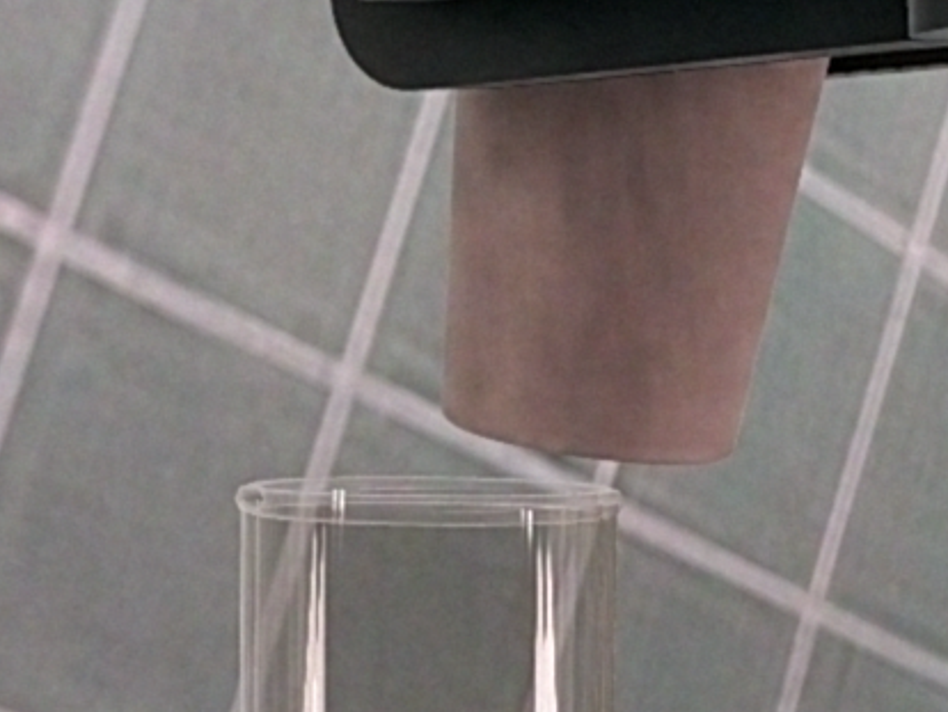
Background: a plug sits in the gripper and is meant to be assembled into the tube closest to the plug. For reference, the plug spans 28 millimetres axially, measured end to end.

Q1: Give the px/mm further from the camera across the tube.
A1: 1.2
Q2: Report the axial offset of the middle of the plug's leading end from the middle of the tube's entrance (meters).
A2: 0.0024 m
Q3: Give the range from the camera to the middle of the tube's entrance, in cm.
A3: 14.1 cm
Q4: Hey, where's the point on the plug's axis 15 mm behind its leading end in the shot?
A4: (627, 147)
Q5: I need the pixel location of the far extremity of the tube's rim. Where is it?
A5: (433, 479)
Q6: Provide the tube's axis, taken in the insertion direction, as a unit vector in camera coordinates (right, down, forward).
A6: [-0.01, 0.99, 0.12]
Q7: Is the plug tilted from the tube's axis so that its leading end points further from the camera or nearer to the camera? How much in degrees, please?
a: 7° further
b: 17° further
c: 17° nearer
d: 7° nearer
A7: a
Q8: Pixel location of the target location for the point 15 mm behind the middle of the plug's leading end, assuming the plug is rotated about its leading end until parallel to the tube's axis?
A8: (591, 145)
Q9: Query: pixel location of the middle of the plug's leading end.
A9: (586, 437)
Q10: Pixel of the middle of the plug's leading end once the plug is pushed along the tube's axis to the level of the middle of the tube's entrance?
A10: (585, 484)
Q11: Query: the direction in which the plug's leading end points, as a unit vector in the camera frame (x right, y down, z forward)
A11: [-0.12, 0.96, 0.24]
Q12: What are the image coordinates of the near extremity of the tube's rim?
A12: (424, 496)
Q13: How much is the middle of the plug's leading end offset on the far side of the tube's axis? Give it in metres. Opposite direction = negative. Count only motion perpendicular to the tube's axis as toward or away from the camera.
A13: 0.0052
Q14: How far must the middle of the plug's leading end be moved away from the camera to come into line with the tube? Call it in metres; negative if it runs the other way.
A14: -0.0052
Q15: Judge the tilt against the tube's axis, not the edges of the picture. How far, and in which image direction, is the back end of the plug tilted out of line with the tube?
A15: 7° to the right
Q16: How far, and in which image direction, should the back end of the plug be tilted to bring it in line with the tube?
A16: 7° to the left
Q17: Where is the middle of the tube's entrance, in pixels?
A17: (429, 487)
